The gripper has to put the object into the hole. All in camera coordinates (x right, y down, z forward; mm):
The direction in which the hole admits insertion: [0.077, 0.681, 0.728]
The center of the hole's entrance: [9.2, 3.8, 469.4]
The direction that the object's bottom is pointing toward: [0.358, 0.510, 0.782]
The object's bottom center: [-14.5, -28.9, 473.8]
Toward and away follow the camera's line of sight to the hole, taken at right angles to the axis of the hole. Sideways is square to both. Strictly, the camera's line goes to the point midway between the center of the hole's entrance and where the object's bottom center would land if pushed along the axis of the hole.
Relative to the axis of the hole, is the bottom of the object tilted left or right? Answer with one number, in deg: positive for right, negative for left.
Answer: 17
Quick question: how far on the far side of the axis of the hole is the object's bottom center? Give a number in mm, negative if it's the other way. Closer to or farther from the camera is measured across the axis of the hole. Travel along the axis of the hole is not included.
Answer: 28.7
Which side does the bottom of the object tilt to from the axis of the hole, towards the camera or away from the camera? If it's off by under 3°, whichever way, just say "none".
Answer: Away
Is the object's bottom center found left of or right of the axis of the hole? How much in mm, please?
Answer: 19.7 mm left
